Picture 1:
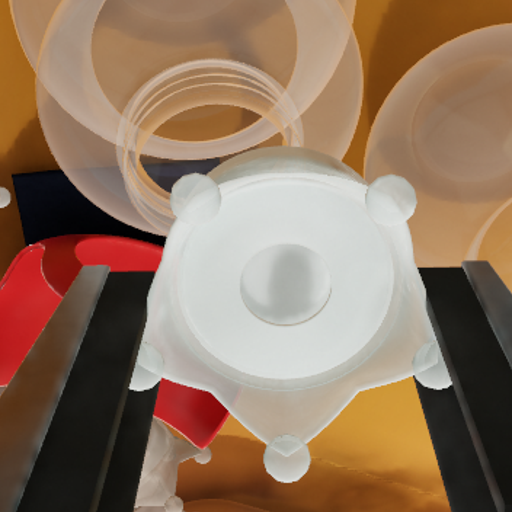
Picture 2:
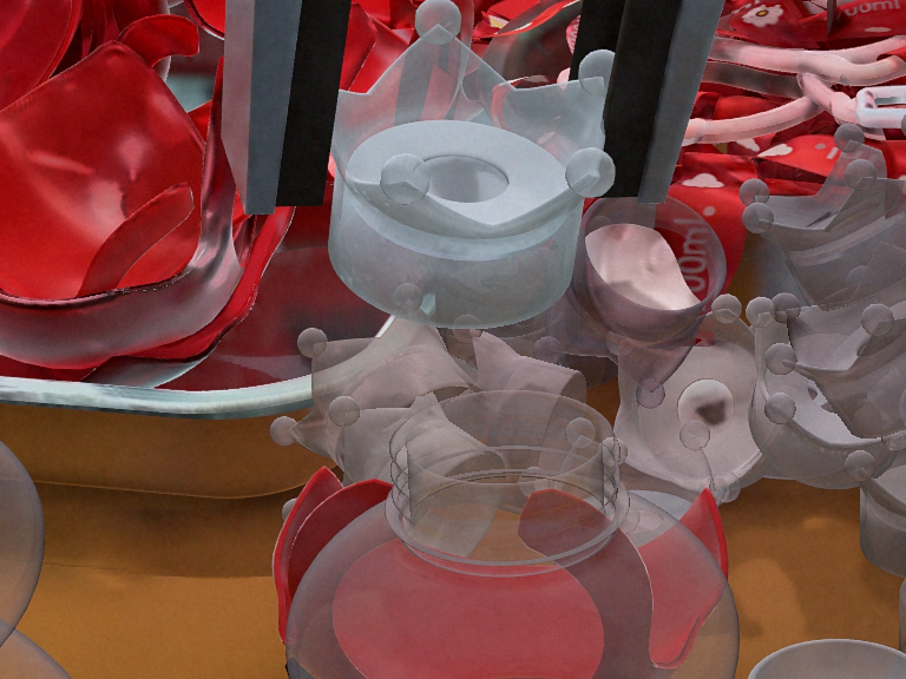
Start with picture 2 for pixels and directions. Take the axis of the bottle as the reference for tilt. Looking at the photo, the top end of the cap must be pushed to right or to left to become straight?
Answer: left

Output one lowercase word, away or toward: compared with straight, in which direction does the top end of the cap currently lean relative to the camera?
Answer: toward

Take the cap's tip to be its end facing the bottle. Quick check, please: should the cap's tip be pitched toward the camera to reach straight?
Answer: Yes

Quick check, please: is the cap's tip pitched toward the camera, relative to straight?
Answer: No

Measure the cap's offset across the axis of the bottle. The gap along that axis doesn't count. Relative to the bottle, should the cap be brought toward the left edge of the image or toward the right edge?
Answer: It should be brought toward the right edge.

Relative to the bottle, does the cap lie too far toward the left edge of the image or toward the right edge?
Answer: It lies too far toward the left edge.

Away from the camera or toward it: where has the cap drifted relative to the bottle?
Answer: Toward it
